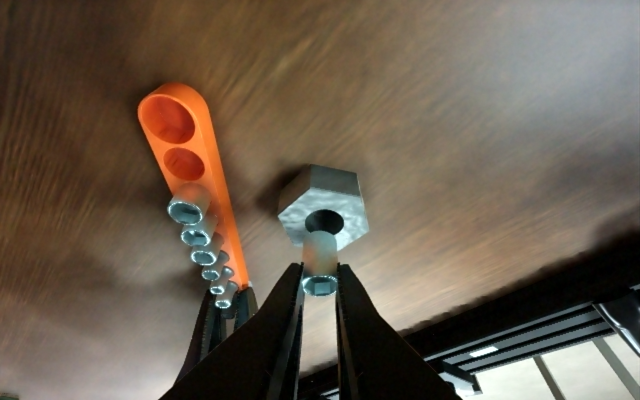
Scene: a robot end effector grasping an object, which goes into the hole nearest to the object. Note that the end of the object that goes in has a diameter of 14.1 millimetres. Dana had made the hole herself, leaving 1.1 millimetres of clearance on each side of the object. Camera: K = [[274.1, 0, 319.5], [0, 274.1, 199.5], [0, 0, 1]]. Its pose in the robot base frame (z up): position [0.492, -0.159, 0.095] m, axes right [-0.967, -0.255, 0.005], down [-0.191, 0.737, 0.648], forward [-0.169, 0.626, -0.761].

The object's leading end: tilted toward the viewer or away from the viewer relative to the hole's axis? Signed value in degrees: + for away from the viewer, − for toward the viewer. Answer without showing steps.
+1

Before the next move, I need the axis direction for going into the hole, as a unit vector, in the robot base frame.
[0.00, 0.00, -1.00]

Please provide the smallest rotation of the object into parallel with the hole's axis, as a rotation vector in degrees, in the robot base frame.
[-1, -1, 0]

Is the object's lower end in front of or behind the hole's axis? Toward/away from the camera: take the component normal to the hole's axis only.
behind

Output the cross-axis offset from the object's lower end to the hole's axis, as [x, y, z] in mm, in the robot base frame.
[-0.4, -6.0, 0.0]

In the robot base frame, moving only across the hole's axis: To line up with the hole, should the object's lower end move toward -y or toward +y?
-y

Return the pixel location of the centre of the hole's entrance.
(324, 223)

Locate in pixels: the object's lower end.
(319, 241)

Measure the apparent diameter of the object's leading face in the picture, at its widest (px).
34

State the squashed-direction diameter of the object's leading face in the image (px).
23

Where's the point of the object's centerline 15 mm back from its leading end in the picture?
(319, 272)

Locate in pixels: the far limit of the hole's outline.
(324, 237)

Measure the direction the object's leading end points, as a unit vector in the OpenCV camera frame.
[0.00, -0.63, 0.78]

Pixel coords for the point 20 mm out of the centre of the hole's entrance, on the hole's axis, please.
(325, 264)

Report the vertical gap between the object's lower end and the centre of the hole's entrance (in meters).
0.0047

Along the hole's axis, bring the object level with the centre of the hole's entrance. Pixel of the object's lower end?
(319, 233)

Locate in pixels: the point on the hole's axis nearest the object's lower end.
(324, 232)
